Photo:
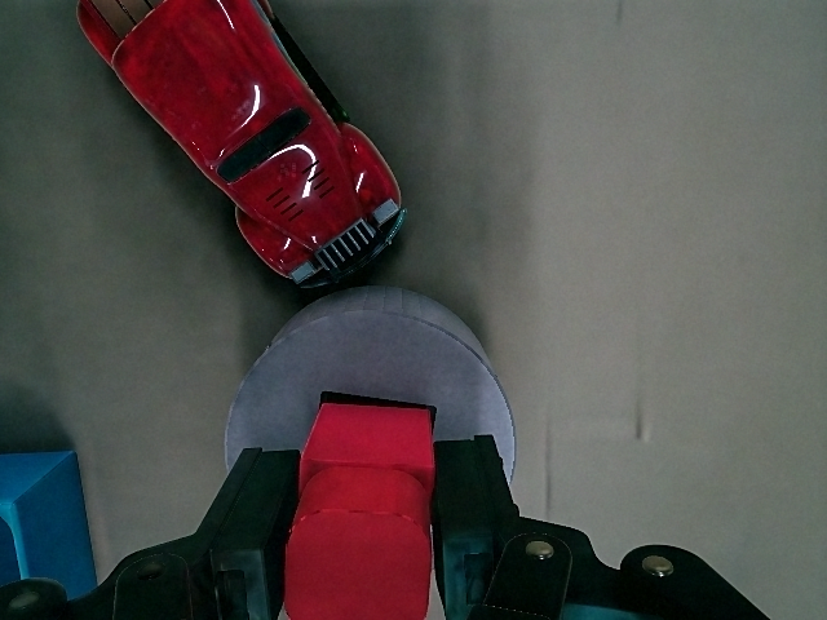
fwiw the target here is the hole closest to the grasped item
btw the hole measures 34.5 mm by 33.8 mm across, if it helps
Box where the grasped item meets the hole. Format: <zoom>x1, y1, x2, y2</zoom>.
<zoom>270, 270, 590, 590</zoom>
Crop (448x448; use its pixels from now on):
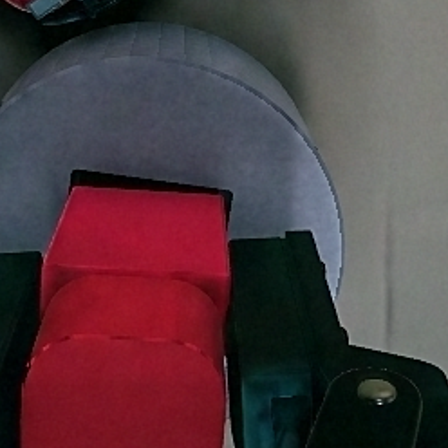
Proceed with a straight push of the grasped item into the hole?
Not yet. Twist the grasped item 4.9° clockwise, as seen from its back end. Then slide it straight in.
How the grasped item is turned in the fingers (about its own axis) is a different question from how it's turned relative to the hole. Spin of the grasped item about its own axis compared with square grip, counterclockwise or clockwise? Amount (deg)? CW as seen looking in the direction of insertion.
Clockwise, 7.0°
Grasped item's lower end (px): [143, 262]
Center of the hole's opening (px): [141, 256]
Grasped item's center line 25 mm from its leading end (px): [136, 320]
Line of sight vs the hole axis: 24.7°
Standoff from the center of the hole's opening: 2 mm
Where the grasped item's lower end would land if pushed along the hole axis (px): [144, 258]
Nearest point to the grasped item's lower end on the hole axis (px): [141, 261]
